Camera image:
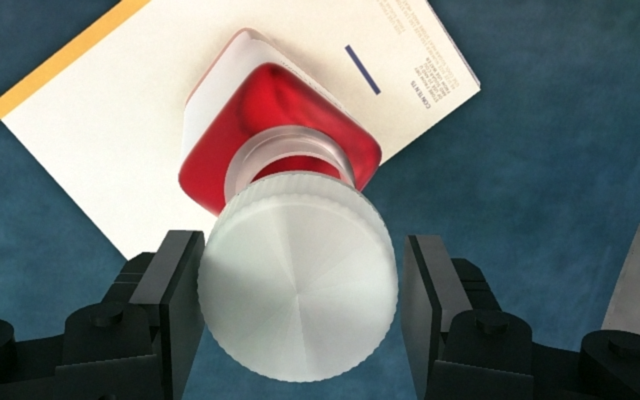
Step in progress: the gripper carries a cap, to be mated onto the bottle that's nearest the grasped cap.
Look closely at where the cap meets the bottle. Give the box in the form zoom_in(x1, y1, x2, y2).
zoom_in(110, 60, 430, 380)
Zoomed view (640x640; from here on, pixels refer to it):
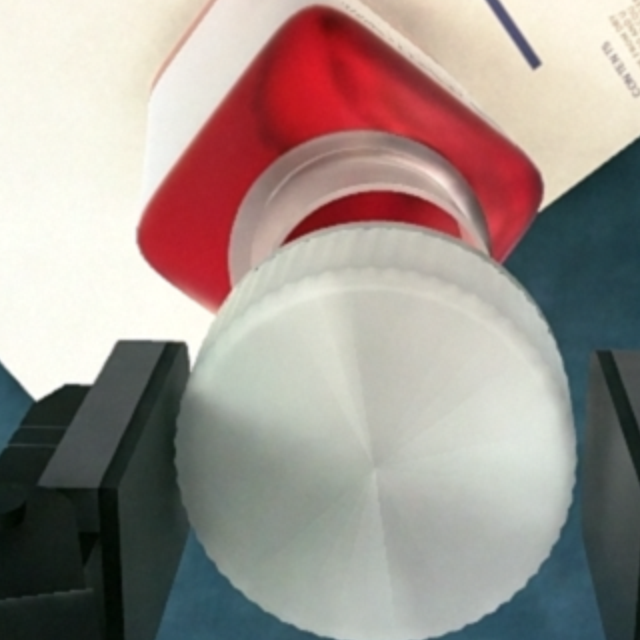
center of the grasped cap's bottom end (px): [382, 401]
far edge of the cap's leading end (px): [442, 562]
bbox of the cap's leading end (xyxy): [197, 220, 566, 570]
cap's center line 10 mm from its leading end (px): [379, 435]
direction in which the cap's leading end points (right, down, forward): [0.01, -0.28, 0.96]
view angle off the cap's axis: 21°
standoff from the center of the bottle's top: 47.0 mm
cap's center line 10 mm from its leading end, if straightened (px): [395, 437]
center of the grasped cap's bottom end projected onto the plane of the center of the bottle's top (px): [336, 273]
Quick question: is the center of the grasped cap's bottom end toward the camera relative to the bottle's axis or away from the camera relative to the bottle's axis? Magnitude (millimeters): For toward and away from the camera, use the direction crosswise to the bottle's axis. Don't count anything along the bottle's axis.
6.2 mm toward
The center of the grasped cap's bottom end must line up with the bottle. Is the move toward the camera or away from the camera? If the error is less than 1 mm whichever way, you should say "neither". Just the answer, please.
away
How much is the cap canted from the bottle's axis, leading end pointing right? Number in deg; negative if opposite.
8
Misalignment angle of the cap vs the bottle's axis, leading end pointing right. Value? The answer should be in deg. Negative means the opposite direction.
8
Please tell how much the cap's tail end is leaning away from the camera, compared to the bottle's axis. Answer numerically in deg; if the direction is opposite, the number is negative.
-5
